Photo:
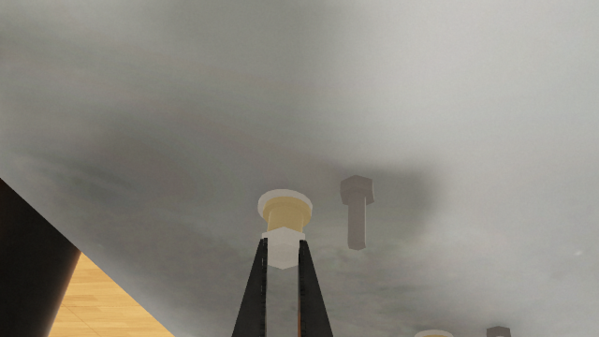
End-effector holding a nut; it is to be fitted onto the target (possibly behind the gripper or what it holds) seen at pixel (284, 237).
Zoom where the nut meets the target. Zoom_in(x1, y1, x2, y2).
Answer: zoom_in(230, 180, 330, 280)
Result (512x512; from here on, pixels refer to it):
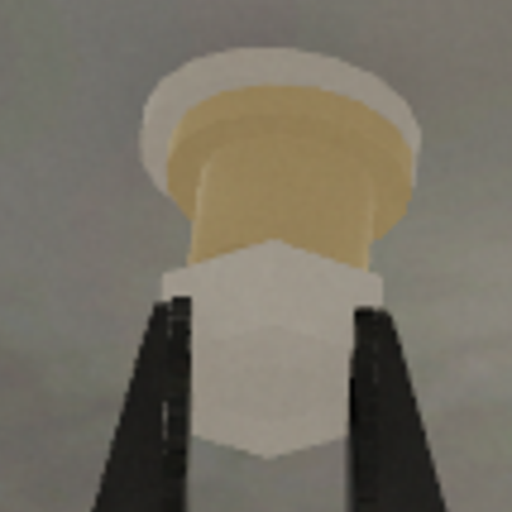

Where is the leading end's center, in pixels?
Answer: (271, 310)

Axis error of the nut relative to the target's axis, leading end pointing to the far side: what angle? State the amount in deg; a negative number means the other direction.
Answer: 1.6

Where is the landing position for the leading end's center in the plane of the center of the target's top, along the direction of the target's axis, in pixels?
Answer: (279, 240)

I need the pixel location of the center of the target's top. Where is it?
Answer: (275, 292)

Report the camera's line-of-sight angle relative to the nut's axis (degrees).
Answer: 57.1°

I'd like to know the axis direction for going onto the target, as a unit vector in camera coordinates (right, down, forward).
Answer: [0.08, -0.77, 0.64]

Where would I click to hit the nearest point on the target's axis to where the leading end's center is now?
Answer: (267, 361)

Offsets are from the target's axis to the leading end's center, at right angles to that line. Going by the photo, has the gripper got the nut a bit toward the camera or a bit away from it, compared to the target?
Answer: A bit toward the camera, 5.2 mm.

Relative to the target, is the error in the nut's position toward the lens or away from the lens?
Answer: Toward the lens

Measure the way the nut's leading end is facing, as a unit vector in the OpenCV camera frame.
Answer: [-0.01, -0.76, 0.65]
